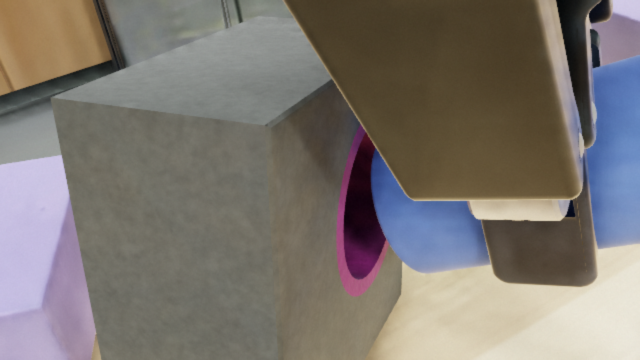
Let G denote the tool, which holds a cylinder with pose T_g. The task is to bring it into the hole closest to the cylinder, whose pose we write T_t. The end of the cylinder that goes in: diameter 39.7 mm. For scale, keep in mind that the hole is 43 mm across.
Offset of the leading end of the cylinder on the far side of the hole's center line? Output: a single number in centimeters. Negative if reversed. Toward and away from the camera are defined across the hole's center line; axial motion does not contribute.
0.46
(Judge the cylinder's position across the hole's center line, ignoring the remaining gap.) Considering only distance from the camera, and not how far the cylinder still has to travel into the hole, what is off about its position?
It is too far from the camera
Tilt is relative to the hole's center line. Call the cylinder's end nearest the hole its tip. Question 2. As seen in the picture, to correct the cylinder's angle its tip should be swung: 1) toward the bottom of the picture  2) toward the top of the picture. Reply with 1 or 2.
2
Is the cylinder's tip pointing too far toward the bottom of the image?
Yes
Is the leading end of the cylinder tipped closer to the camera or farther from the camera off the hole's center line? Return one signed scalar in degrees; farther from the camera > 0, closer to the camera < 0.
18
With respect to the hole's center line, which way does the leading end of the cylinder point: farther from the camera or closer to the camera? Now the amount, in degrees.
Farther, 18 degrees
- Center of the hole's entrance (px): x=373, y=198
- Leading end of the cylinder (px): x=412, y=200
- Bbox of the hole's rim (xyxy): [343, 117, 397, 279]
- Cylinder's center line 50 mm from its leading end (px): x=607, y=153
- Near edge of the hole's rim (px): x=346, y=194
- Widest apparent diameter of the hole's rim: 164 px
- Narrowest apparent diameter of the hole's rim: 48 px
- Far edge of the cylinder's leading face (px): x=447, y=198
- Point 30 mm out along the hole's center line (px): x=489, y=217
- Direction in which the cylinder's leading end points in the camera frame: [-0.77, 0.22, 0.60]
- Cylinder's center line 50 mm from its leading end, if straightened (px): x=618, y=233
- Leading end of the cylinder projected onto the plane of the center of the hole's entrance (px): x=379, y=194
